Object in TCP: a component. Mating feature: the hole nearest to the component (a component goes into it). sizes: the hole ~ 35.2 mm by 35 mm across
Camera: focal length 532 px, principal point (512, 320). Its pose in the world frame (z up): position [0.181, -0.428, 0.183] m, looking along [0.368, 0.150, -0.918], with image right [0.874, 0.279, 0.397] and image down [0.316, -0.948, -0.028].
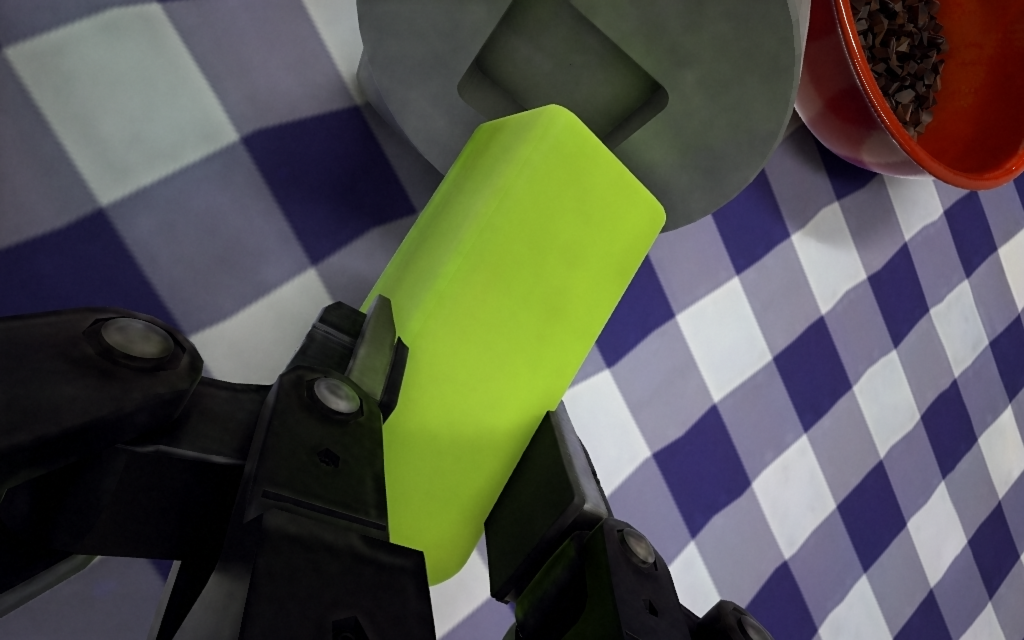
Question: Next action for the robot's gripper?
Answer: Tilt the component's tail end 7.2 deg right and 22.5 deg toward the camera, pivoting on its leading end. Twist it 12.0 deg counterclockwise, as seen from its tail end. Move the component 9.2 mm left and 2.5 mm toward the camera. Then slide it straight in.

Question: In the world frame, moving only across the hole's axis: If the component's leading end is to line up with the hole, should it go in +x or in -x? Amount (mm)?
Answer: 9.3 mm -x

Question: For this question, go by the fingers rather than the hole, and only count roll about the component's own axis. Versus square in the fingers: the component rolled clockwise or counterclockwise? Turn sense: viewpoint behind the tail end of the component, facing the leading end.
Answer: clockwise

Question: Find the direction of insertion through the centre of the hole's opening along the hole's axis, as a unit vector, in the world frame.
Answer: [0.21, 0.94, -0.26]

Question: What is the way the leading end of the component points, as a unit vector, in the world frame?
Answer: [0.22, 0.96, 0.15]

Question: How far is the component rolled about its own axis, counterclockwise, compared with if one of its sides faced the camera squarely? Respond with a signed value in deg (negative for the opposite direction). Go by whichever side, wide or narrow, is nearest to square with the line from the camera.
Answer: -26.9
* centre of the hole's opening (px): (555, 95)
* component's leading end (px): (573, 163)
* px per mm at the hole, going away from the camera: 4.0
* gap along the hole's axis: 12.6 mm
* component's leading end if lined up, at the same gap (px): (535, 135)
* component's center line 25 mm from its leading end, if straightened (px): (533, 257)
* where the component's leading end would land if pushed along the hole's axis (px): (590, 123)
